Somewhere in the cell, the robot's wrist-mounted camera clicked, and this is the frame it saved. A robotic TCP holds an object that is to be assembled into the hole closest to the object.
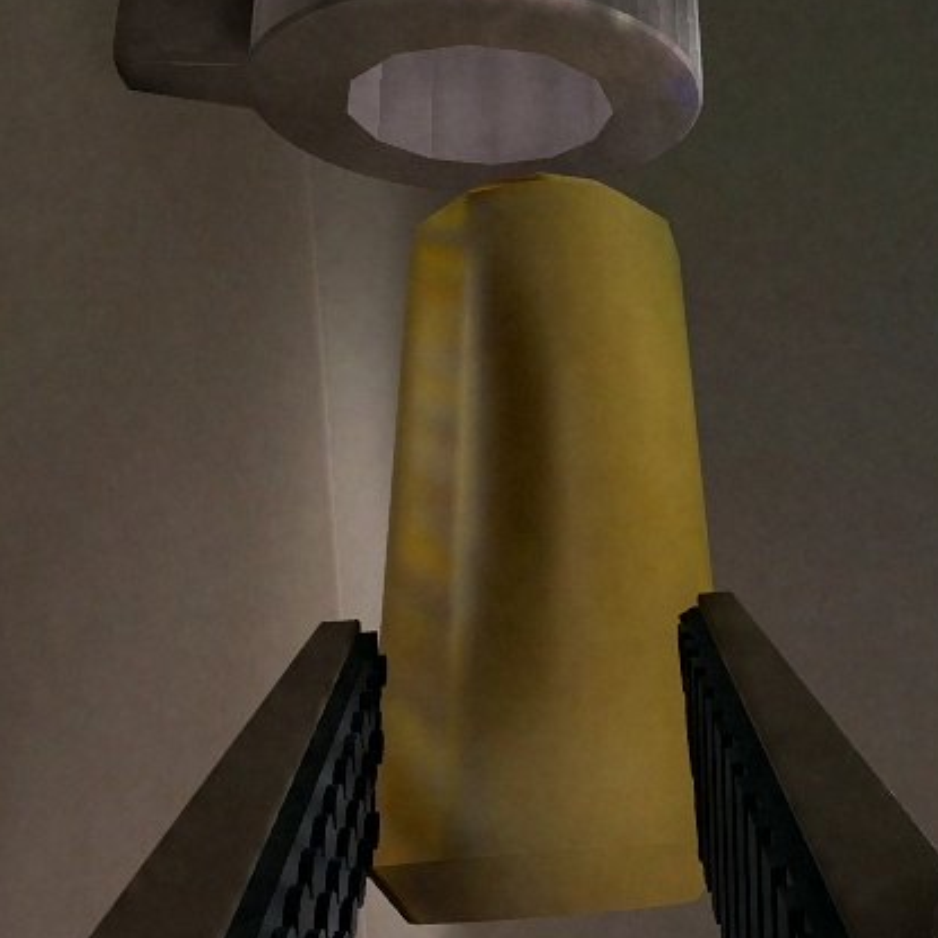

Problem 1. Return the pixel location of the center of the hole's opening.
(481, 112)

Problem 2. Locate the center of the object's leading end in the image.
(544, 233)

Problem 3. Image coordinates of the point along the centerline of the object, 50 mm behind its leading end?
(549, 569)

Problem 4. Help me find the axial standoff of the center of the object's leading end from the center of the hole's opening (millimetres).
19.8 mm

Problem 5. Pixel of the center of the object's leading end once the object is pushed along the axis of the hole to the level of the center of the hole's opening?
(543, 114)

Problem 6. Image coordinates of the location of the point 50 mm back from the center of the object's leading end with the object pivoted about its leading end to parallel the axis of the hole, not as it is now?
(547, 582)

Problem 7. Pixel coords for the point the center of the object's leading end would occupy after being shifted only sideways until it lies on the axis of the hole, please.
(480, 232)

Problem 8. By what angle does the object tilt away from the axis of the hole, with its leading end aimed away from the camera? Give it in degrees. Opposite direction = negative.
14.8

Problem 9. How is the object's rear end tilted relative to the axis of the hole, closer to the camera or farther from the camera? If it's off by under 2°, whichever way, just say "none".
closer
